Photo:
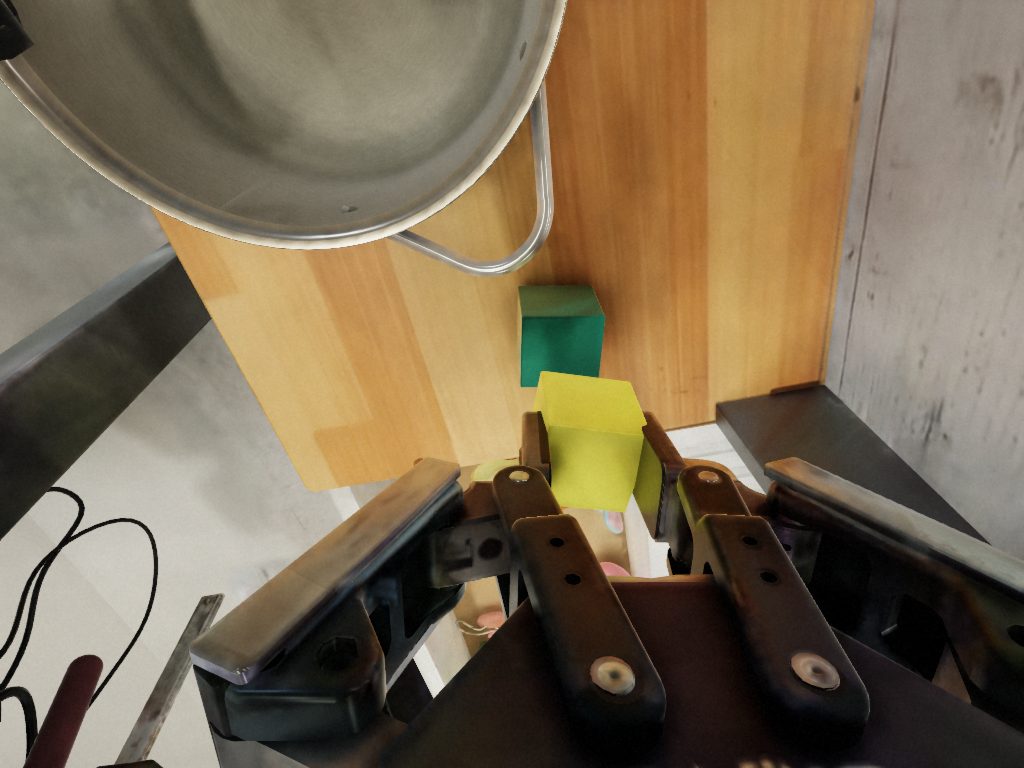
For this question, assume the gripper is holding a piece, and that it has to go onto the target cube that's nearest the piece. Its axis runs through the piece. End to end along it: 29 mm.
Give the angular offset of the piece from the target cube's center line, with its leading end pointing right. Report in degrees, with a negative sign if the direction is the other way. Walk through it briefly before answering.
Leading end at (576, 412)
20 mm back along its center line: (584, 451)
If it were straight, that would be at (585, 451)
The difference has a component of 0.6 px left
At about 3.4 px/mm, that's 0.6 / 3.4 = 0.2 mm
Its back end leans asin(0.2 / 20) = 1° that way, so its leading end points right
=> 1
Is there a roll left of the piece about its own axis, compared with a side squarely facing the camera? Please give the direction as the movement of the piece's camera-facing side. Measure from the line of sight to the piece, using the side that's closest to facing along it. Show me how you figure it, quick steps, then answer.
Across its leading end, its midline runs from (532, 407) to (618, 417)
Square to the camera, that would run from (532, 422) to (619, 403)
So it's rolled about 23° right
=> no
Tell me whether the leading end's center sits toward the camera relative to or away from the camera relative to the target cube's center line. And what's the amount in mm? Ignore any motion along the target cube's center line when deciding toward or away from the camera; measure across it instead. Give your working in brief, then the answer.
Leading end at (576, 412), target cube at (561, 353)
Gap along the axis ≈ 26.7 mm
Pushed straight on, it lands at (565, 370)
Its miss has a component of 17.8 px away from the camera
Scale that way ≈ 2.35 px/mm
Offset = 17.8 / 2.35 = 7.6 mm
=> away, 7.6 mm
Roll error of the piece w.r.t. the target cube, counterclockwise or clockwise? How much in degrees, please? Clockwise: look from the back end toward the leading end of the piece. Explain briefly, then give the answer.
Across its leading end, its midline runs from (532, 407) to (618, 417)
Matched to the target cube, that would run from (531, 413) to (620, 412)
So it's rolled about 9° clockwise
=> clockwise, 9°
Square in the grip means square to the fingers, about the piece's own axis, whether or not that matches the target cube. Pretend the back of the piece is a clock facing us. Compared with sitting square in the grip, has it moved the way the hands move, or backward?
It has moved the way the hands move, 8°.
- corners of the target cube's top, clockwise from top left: (521, 316), (606, 315), (598, 387), (520, 388)
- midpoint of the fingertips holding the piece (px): (584, 435)
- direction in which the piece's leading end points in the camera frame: [-0.03, -0.53, 0.85]
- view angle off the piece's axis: 36°
